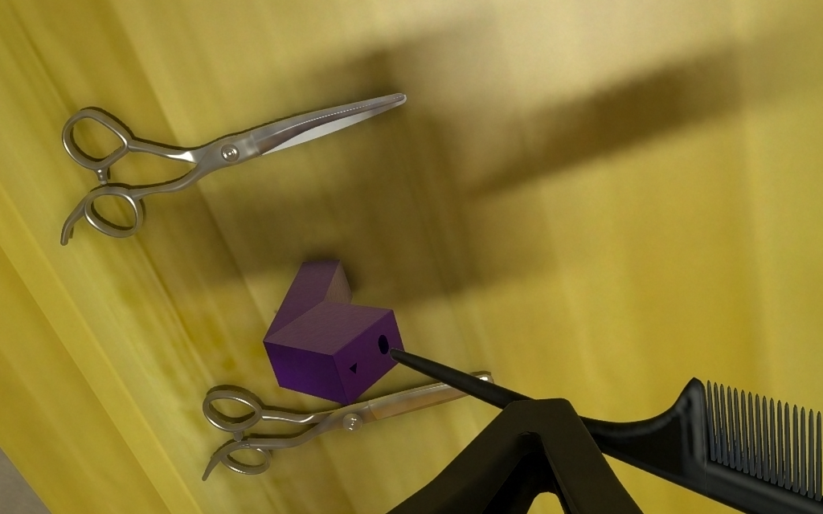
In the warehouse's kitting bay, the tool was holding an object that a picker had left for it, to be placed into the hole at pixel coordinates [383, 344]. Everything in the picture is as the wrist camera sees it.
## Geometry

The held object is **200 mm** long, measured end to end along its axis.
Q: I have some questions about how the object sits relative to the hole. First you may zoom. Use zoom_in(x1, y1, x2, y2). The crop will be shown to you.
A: zoom_in(200, 170, 490, 460)
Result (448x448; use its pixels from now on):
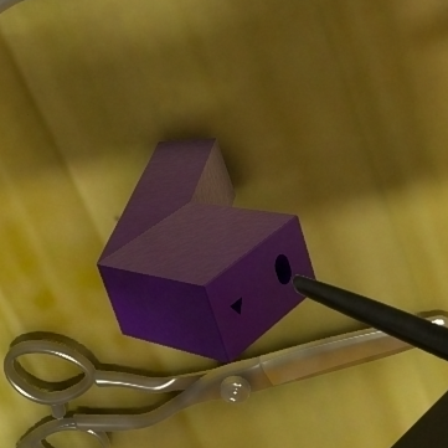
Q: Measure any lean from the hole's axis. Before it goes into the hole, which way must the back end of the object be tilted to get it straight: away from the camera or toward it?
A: The back end must be tilted 7° away from the camera.
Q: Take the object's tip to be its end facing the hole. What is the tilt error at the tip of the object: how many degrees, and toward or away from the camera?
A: 7° away from the camera
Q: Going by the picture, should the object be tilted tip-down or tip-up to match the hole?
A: tip-down
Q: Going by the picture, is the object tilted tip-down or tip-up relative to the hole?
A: tip-up
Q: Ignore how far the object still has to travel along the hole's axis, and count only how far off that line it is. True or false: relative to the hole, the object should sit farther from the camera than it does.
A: True
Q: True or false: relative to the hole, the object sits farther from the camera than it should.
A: False
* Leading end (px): [294, 282]
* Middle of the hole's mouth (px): [283, 269]
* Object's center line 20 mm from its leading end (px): [361, 309]
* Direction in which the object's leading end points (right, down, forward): [-0.65, -0.14, 0.75]
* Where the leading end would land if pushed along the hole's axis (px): [227, 270]
